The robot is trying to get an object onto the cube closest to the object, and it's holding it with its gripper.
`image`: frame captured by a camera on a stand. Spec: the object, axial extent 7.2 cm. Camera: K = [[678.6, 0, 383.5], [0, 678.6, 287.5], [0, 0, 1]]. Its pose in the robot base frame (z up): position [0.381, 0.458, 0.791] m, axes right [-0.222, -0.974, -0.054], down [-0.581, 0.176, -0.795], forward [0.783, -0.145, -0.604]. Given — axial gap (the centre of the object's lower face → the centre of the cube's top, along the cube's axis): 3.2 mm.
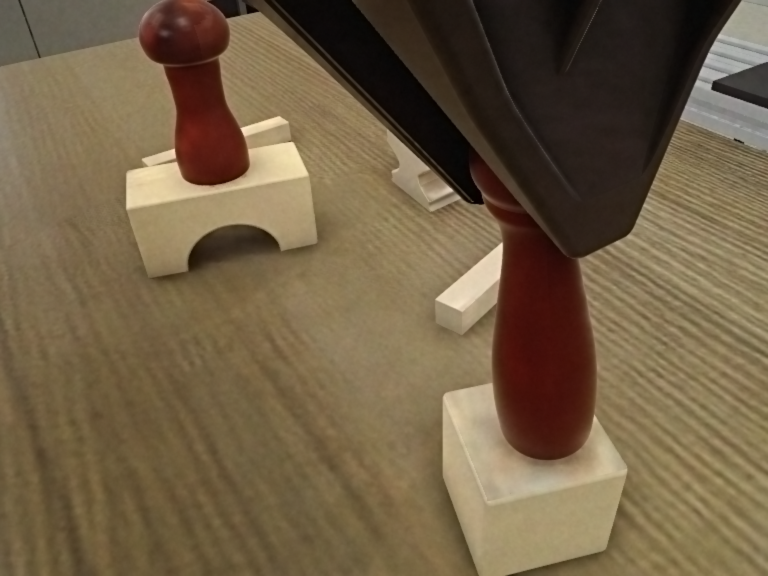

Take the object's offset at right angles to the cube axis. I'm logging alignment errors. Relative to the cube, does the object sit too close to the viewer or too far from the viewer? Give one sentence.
It sits too close to the viewer.
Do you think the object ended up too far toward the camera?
Yes
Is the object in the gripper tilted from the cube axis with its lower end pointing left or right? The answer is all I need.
Right
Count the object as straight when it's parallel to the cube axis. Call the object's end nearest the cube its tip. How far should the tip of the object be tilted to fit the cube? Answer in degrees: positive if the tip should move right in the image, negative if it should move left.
-5°
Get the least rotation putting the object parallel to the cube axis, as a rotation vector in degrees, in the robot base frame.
[8, 4, 0]
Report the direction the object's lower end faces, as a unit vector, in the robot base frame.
[0.06, -0.14, -0.99]
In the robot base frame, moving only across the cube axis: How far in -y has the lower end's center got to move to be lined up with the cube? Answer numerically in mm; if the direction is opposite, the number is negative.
-1.8
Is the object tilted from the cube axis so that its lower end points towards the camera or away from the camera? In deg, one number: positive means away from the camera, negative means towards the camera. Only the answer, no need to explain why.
+7
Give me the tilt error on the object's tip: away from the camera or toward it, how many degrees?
Away from the camera, 7°
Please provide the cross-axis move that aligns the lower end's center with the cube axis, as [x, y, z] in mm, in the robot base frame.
[2.9, 1.8, 0.0]
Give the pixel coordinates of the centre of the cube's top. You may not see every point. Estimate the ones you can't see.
(529, 426)
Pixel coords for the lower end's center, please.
(545, 424)
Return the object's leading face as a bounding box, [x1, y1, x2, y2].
[500, 388, 591, 462]
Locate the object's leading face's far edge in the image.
(548, 388)
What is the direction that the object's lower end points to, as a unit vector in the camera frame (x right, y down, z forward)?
[0.18, 0.73, 0.67]
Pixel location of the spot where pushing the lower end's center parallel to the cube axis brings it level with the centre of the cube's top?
(543, 434)
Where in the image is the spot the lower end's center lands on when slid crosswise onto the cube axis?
(531, 415)
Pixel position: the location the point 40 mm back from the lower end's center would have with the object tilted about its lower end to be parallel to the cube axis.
(567, 260)
